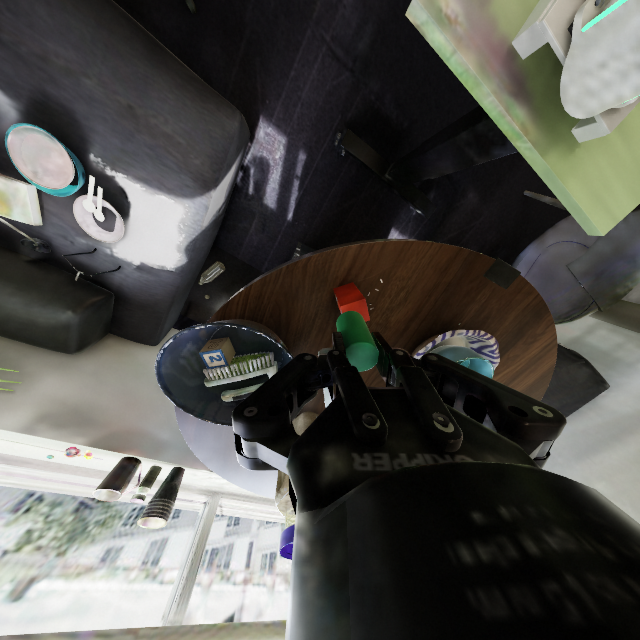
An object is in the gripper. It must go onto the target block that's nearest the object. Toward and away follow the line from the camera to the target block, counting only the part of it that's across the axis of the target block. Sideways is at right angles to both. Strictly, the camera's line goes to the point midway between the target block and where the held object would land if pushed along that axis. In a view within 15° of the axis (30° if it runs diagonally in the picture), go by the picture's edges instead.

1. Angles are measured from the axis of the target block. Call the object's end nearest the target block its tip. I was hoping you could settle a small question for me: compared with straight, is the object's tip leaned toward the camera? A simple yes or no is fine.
No
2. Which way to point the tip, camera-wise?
Toward the camera.
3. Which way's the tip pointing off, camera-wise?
Away from the camera.
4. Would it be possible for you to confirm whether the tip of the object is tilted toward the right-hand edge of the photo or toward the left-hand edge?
It is tilted toward the right-hand edge.
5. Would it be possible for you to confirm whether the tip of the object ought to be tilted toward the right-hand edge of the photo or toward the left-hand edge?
It ought to be tilted toward the left-hand edge.
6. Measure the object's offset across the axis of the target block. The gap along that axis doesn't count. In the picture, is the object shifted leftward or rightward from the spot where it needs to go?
It's shifted leftward.
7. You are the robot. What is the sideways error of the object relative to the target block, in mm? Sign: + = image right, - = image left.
-10 mm
